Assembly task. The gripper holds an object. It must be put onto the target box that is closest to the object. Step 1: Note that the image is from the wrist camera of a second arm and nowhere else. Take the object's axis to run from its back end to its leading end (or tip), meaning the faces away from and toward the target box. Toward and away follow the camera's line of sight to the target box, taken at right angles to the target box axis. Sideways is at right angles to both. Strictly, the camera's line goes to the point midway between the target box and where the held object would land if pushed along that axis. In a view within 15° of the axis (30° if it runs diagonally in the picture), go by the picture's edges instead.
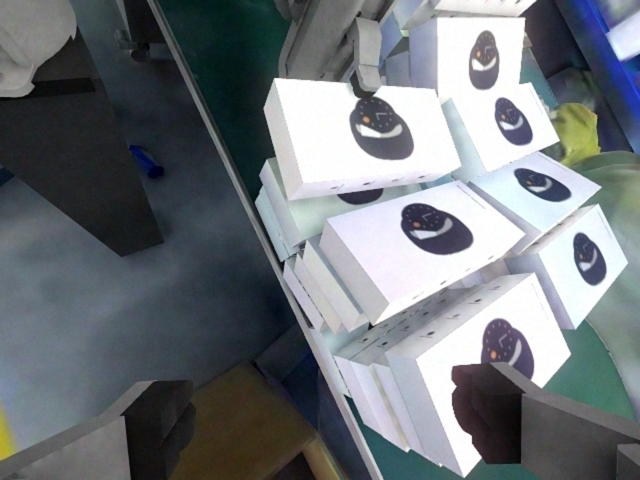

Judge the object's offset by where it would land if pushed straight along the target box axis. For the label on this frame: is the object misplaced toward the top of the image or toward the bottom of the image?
Top

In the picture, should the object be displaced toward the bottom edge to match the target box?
Yes

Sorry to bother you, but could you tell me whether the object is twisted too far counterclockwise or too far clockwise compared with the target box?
Clockwise

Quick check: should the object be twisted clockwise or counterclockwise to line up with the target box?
counterclockwise

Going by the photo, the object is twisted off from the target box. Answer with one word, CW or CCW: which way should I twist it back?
CCW
